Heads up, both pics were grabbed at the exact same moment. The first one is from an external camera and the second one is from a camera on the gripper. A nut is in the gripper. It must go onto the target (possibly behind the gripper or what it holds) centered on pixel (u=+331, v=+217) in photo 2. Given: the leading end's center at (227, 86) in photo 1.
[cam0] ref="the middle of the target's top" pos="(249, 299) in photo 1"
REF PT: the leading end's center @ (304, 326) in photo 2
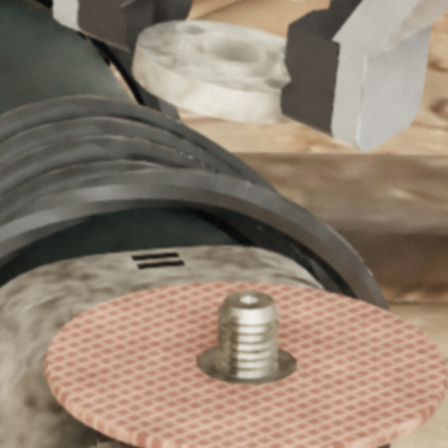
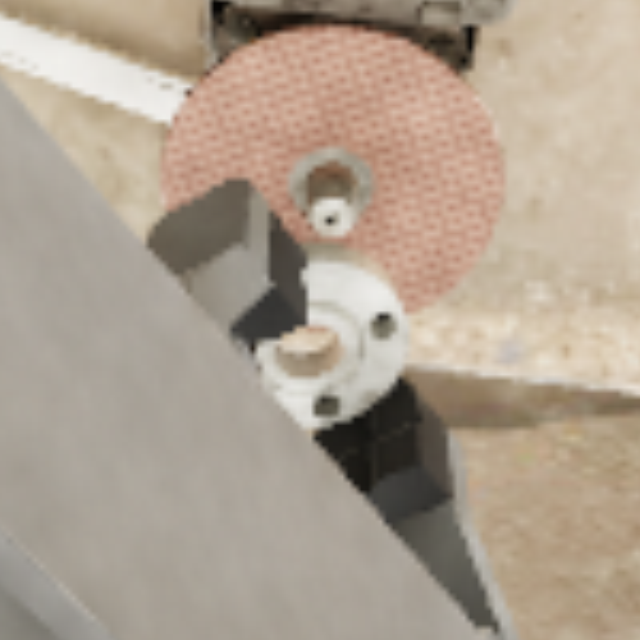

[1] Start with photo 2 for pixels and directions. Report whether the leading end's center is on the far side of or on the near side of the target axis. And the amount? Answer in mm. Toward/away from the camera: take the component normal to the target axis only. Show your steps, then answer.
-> Photo 2: leading end at (304, 326), target at (331, 217)
Photo 1: leading end at (227, 86), target at (249, 299)
Let g be the gap along the axis, d the offset away from photo 2's camera, and s the offset to the right in photo 2
s ≈ -4.1 mm
In photo 2 it looks 15.9 mm out along the axis: 0.51 g + 0.86 d + 0.02 s = 15.9
In photo 1 it looks 32.6 mm out along the axis: 0.91 g - 0.38 d + 0.16 s = 32.6
Solving: g = 35.5 mm, d = -2.5 mm
Answer: near side, 2.5 mm
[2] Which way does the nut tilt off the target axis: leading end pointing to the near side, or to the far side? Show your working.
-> If it were straight, the nut would be seen about 35° from end-on
It's seen about 38° from end-on
Its rear end leans 38 - 35 = 3° to the far side, so its leading end points to the near side
Answer: near side
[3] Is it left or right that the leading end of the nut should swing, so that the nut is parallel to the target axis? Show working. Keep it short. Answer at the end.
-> Leading end at (304, 326)
10 mm back along its center line: (312, 370)
If it were straight, that would be at (302, 368)
The difference has a component of 10.3 px right
At about 7.07 px/mm, that's 10.3 / 7.07 = 1.5 mm
Its rear end leans asin(1.5 / 10) = 9° that way, so its leading end points left
Answer: right
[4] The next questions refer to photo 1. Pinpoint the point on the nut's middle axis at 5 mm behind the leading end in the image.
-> (233, 56)
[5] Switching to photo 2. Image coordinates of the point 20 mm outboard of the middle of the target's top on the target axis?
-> (331, 281)
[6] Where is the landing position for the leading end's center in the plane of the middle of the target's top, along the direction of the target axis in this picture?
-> (308, 205)
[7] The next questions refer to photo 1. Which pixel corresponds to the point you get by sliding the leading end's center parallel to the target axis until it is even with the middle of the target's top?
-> (219, 297)
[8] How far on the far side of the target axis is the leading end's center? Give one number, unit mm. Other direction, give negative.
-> 0.6
